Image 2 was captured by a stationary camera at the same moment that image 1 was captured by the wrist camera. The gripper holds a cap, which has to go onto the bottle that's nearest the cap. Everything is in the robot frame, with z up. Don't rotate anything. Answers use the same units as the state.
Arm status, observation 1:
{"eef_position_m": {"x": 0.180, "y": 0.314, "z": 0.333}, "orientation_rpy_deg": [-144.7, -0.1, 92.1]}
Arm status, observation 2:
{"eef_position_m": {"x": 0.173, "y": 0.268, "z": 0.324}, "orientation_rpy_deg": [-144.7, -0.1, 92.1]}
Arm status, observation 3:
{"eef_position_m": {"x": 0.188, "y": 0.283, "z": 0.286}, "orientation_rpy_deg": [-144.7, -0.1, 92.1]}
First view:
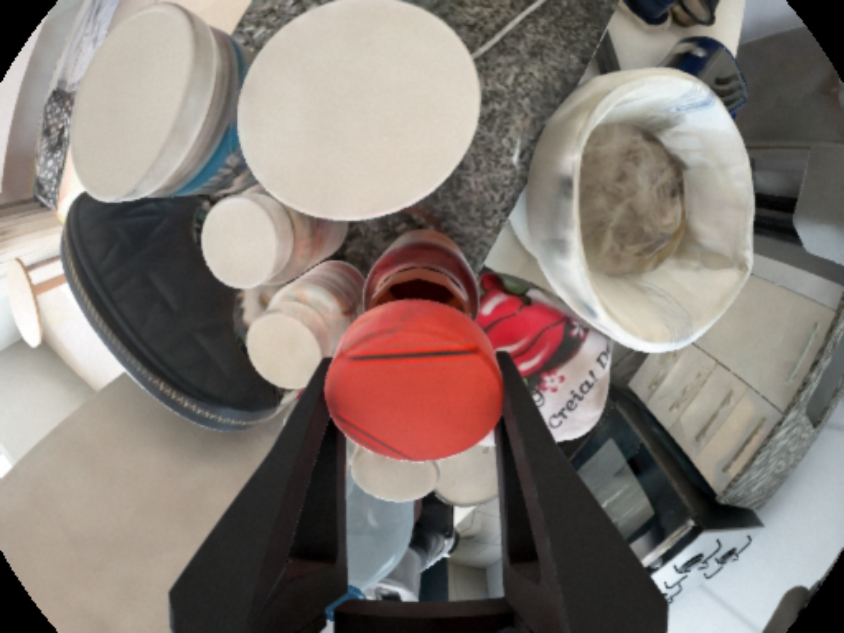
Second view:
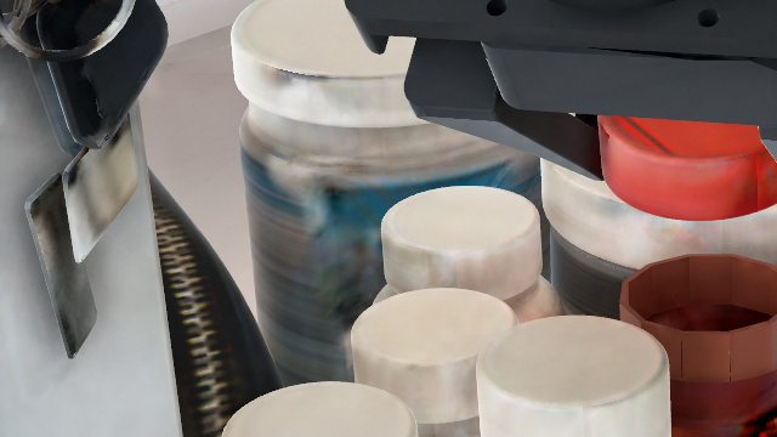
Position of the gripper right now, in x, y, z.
{"x": 0.188, "y": 0.283, "z": 0.286}
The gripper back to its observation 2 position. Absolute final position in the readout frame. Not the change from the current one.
{"x": 0.173, "y": 0.268, "z": 0.324}
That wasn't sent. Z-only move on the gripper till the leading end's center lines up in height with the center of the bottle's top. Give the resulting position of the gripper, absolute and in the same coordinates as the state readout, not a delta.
{"x": 0.188, "y": 0.283, "z": 0.254}
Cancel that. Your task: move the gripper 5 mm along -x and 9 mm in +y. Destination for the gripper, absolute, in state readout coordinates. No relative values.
{"x": 0.183, "y": 0.292, "z": 0.286}
